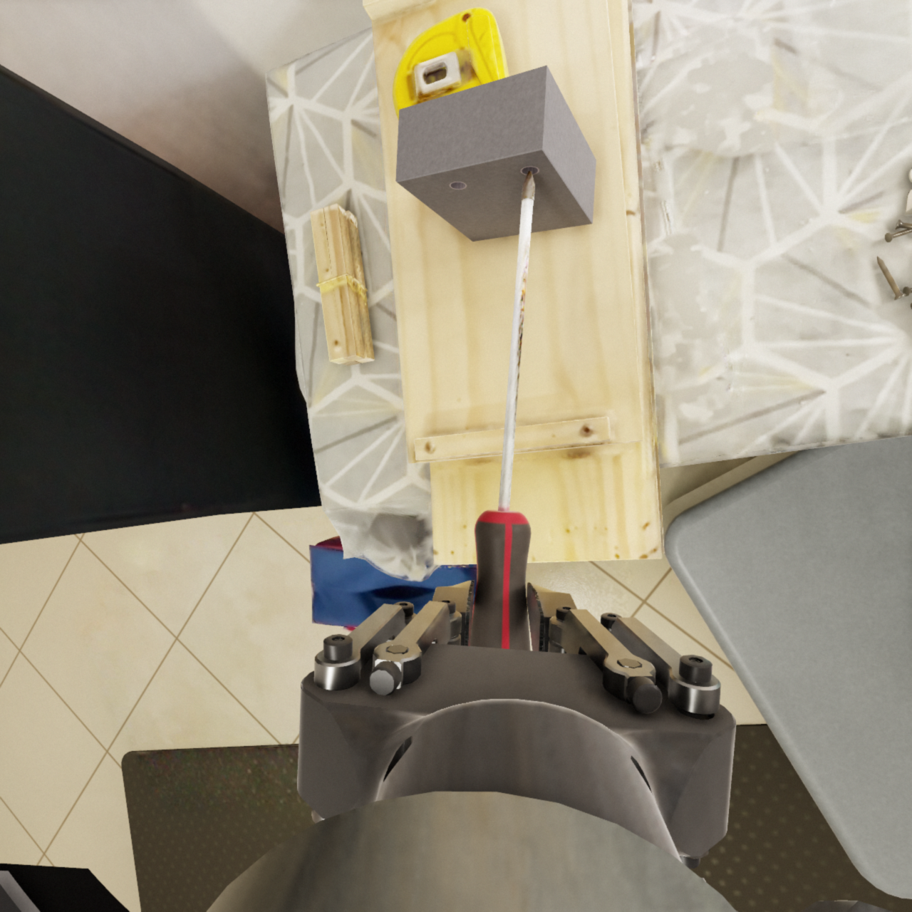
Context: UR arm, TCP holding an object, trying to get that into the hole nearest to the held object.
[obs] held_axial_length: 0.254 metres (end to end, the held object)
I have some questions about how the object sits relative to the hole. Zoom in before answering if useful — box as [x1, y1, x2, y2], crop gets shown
[470, 150, 570, 250]
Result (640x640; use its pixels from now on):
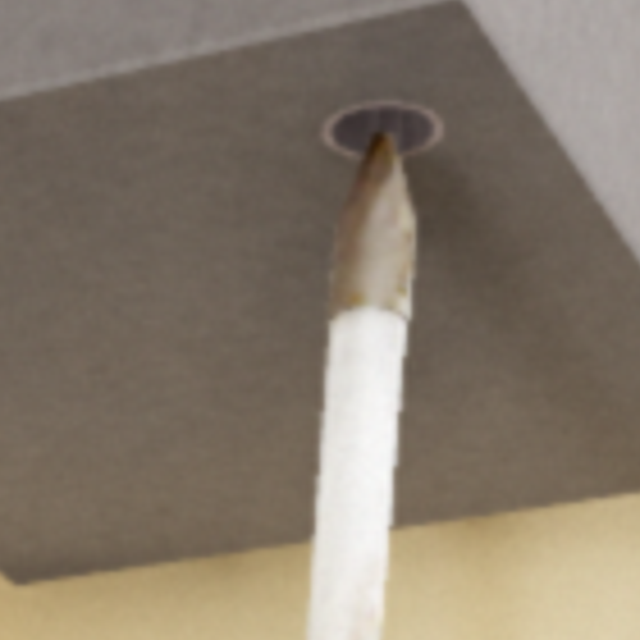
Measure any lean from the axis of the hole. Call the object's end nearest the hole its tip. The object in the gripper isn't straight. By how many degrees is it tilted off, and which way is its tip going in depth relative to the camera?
3°, tip away from the camera
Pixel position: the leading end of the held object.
(381, 137)
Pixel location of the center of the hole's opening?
(382, 130)
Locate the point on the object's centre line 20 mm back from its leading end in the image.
(366, 434)
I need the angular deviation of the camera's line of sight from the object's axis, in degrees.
61°
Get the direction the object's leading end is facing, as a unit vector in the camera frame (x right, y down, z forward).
[0.05, -1.00, 0.03]
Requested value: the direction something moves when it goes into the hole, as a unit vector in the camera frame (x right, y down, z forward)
[0.05, -1.00, -0.02]
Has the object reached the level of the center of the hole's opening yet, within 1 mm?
Yes
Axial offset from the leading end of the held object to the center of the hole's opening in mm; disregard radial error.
0.7 mm
